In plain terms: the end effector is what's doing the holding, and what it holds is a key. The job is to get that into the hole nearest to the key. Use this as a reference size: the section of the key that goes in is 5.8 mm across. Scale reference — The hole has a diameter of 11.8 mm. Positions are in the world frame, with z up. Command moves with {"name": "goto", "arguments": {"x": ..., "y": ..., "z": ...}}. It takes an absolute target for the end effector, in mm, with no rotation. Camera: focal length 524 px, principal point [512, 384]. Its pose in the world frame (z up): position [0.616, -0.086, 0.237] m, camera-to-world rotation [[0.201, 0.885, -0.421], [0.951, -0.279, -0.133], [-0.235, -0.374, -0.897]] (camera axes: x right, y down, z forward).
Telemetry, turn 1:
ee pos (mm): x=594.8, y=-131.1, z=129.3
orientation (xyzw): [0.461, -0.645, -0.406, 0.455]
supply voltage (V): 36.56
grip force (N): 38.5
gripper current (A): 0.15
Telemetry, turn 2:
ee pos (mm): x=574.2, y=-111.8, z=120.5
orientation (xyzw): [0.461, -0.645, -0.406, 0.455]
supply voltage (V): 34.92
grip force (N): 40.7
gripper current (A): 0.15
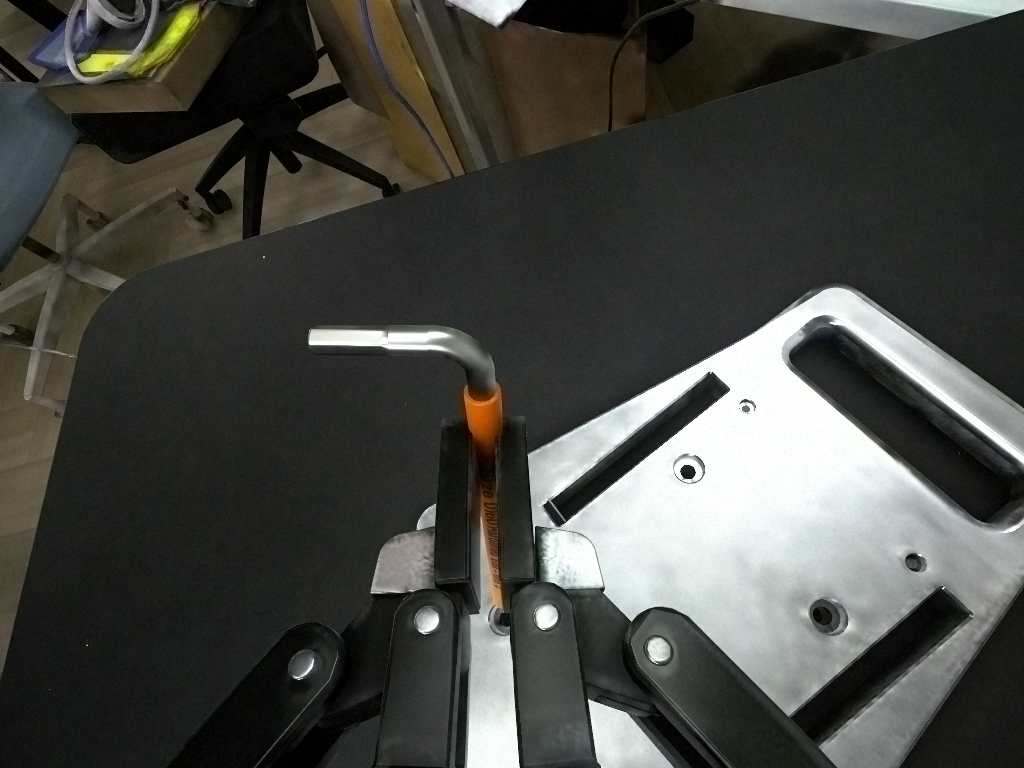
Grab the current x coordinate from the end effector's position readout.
574.2

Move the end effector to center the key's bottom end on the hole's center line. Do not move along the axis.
{"name": "goto", "arguments": {"x": 578.1, "y": -113.7, "z": 120.5}}

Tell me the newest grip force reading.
40.7 N
